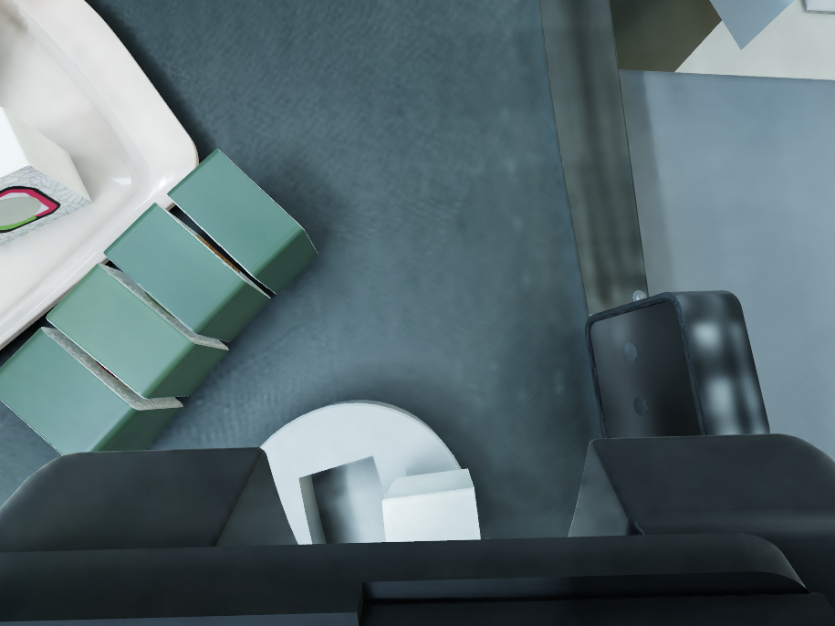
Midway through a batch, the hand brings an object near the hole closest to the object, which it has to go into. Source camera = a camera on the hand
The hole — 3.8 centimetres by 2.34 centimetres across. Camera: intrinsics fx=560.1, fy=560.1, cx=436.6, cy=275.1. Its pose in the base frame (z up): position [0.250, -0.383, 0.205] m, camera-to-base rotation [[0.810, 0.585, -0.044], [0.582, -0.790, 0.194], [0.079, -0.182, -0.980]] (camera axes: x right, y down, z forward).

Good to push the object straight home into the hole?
Not yet. Tilt the object's rear end 5.3° right, pivoting on its leading end. Twist it 8.9° counterclockwise, as seen from its rear end. Shift the object 25.1 mm left and 0.9 mm up in the image. Then guide it straight in.
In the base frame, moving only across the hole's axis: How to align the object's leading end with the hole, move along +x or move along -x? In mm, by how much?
20.9 mm -x
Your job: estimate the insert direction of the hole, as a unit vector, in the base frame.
[0.00, 0.00, -1.00]
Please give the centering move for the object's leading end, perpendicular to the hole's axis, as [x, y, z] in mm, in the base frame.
[-20.9, -14.0, 0.0]
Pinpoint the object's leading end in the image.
(439, 539)
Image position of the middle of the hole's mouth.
(351, 531)
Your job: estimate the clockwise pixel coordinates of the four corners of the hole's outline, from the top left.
(297, 478), (374, 455), (407, 585), (328, 612)
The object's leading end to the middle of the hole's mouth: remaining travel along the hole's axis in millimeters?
Can't tell exactly when looking along the axis: probably 4 to 24 mm. A side view would settle it.
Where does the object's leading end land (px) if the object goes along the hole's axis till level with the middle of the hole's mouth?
(437, 532)
